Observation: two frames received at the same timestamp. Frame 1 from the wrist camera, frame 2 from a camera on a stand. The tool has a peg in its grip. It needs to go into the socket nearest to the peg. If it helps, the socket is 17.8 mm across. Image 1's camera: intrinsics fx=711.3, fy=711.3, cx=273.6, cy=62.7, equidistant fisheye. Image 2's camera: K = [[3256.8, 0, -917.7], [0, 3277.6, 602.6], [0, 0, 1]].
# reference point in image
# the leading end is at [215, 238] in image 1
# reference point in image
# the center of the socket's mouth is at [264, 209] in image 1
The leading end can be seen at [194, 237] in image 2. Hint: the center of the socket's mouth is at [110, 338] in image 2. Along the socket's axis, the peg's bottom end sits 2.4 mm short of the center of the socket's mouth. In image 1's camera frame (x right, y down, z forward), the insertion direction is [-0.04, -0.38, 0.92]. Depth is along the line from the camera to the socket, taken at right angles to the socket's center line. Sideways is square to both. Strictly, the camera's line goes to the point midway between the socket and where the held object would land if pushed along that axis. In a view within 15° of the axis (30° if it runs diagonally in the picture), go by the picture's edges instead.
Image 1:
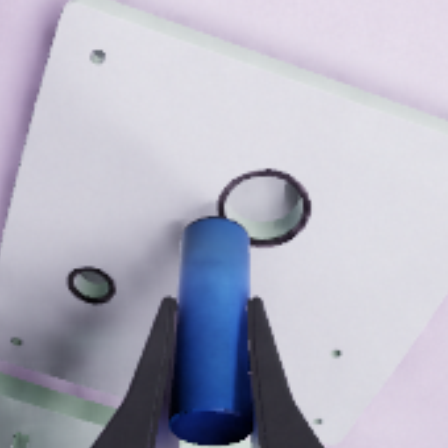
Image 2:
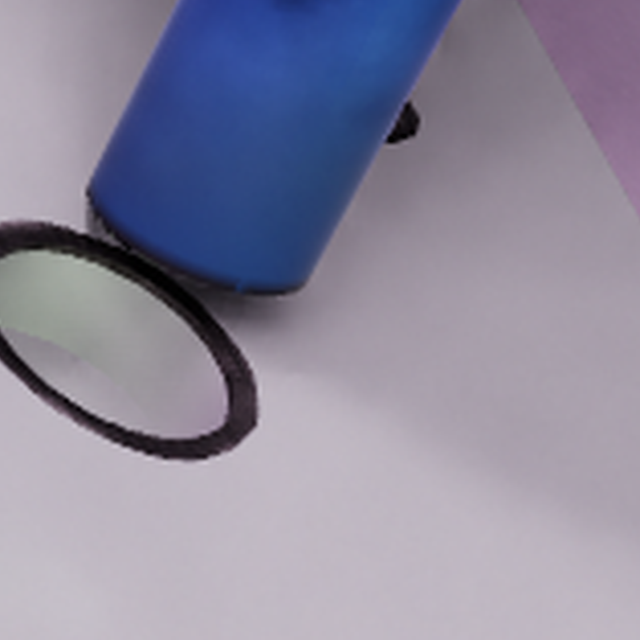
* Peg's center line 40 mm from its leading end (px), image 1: [211, 385]
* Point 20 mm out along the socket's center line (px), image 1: [267, 263]
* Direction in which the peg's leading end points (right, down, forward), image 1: [-0.04, -0.55, 0.84]
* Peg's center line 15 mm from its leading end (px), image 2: [294, 42]
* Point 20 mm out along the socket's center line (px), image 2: [283, 106]
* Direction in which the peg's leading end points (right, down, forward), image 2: [-0.24, 0.78, 0.57]
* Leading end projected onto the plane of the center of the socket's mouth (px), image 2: [175, 262]
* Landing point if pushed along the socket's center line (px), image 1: [215, 232]
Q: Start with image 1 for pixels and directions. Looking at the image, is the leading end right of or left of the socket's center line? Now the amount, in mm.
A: Left, 11.3 mm
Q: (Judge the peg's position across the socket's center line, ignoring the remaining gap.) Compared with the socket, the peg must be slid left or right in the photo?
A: Right
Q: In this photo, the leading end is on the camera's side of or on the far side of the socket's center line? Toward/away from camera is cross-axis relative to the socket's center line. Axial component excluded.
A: Far side
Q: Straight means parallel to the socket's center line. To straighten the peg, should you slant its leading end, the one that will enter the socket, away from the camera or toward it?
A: away
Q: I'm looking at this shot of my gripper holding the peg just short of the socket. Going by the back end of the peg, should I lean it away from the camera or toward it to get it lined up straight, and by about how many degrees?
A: Toward the camera, 10°
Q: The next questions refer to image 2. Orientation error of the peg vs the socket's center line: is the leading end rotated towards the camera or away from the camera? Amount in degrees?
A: Towards, 6°
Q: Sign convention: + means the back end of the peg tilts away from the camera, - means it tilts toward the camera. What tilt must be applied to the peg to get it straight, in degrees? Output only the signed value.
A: -6
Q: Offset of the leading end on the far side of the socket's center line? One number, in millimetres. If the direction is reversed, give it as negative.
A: 13.1
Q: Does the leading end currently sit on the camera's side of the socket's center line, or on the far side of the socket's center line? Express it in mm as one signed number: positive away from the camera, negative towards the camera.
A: 13.1
